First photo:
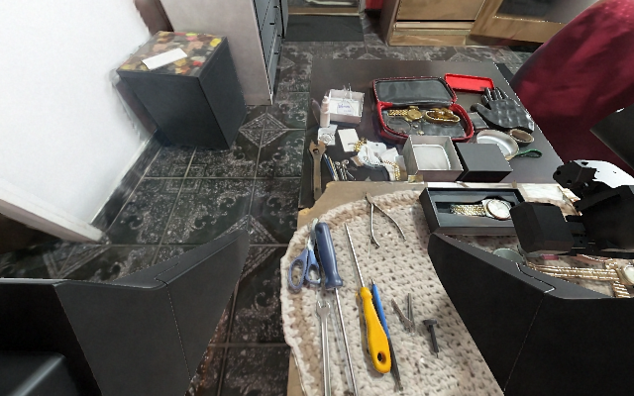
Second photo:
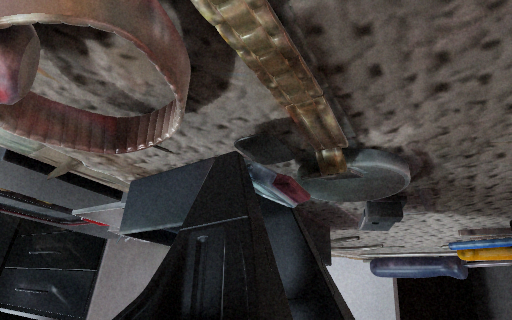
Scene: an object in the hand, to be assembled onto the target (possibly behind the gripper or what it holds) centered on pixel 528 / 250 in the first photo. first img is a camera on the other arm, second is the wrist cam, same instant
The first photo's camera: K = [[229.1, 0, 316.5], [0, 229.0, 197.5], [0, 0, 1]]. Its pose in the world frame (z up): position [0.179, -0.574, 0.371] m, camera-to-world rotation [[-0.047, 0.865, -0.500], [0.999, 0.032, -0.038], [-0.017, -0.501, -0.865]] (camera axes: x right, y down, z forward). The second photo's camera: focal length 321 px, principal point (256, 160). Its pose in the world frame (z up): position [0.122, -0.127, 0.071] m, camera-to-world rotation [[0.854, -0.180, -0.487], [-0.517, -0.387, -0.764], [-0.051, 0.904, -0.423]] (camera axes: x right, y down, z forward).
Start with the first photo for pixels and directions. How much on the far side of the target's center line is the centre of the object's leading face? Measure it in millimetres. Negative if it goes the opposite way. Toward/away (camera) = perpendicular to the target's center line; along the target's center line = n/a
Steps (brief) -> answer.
The first photo: leading end at (541, 250), target at (528, 250)
The second photo: leading end at (266, 173), target at (265, 151)
Let g be the gap along the axis, d the offset away from the first photo's camera, and s the offset downward in the first photo
s ≈ 6.4 mm
In the first photo it looks 13.2 mm out along the axis: 0.69 g + 0.72 d - 0.01 s = 13.2
In the second photo it looks 9.8 mm out along the axis: 0.89 g - 0.28 d - 0.35 s = 9.8
Solving: g = 14.8 mm, d = 4.2 mm
So: 4.2
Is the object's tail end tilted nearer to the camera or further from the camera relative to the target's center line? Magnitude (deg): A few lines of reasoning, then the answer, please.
Leading end at (541, 250)
10 mm back along its center line: (545, 246)
If it were straight, that would be at (546, 248)
The difference has a component of 1.1 px further from the camera
At about 0.57 px/mm, that's 1.1 / 0.57 = 1.9 mm
Its tail end leans asin(1.9 / 10) = 11° that way, so its leading end points nearer to the camera
So: 11° further
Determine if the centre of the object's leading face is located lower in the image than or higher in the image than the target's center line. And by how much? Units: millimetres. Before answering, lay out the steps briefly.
Leading end at (541, 250), target at (528, 250)
Gap along the axis ≈ 14.8 mm
Pushed straight on, it lands at (533, 253)
Its miss has a component of 4.8 px toward the bottom of the picture
Scale that way ≈ 0.75 px/mm
Offset = 4.8 / 0.75 = 6.4 mm
So: 6.4 mm lower
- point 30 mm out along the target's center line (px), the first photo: (543, 244)
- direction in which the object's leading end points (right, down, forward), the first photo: [-0.05, 0.83, 0.56]
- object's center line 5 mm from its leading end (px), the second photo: (261, 184)
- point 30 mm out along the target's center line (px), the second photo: (263, 212)
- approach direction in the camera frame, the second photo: [0.05, -0.90, 0.42]
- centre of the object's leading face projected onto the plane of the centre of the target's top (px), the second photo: (267, 144)
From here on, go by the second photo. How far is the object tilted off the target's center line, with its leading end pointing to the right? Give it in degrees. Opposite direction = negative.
24
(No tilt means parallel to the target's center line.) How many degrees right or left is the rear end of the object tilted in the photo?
24° left.
